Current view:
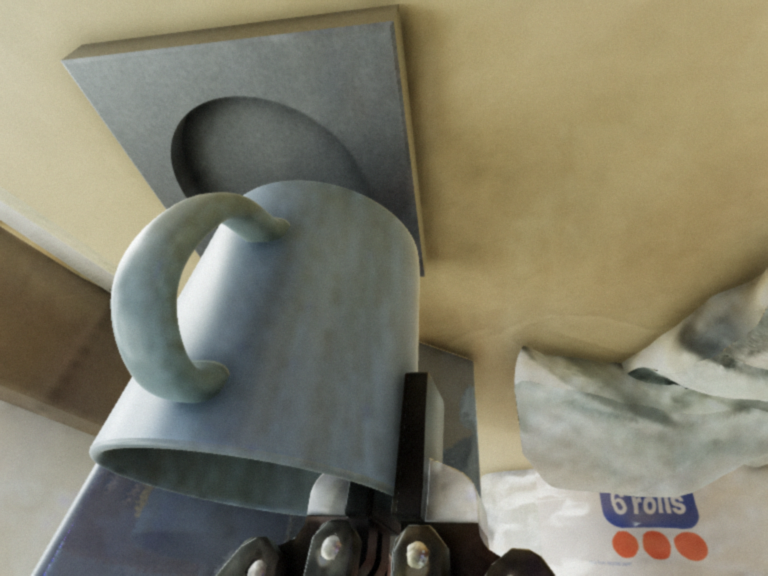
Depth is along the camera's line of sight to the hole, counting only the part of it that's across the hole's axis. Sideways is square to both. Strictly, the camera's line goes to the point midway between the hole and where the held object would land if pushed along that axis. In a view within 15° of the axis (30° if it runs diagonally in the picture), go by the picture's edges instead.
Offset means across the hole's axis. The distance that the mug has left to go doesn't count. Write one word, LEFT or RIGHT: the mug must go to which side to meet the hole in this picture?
LEFT

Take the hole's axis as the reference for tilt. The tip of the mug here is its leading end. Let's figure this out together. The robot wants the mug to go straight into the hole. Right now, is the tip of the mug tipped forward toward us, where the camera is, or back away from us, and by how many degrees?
Forward toward us, 2 degrees.

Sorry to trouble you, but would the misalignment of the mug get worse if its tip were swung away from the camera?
No

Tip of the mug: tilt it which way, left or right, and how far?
2° to the right
